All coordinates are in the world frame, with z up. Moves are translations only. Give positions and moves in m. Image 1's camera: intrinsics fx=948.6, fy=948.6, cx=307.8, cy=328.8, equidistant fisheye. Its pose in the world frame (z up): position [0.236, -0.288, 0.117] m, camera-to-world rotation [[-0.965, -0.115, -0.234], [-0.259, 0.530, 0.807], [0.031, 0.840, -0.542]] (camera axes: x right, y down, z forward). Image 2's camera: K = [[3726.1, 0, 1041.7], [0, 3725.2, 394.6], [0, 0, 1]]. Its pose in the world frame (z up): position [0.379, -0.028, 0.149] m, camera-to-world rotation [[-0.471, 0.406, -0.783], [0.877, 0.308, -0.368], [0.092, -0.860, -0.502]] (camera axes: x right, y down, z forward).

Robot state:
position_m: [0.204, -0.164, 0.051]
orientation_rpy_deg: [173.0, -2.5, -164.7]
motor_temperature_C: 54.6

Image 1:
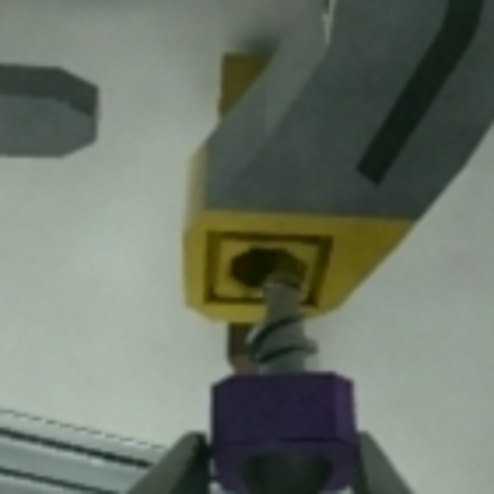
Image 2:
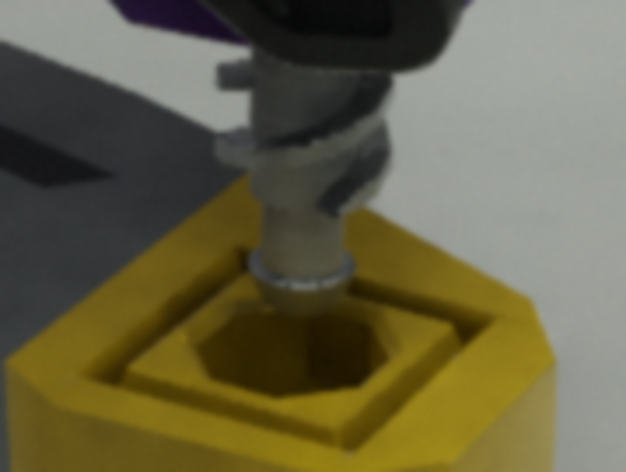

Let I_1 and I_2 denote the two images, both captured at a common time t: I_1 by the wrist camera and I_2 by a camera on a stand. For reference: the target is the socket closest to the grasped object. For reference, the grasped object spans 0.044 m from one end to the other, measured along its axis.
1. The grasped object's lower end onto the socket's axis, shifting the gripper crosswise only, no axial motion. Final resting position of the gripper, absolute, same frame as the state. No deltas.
[0.206, -0.163, 0.051]
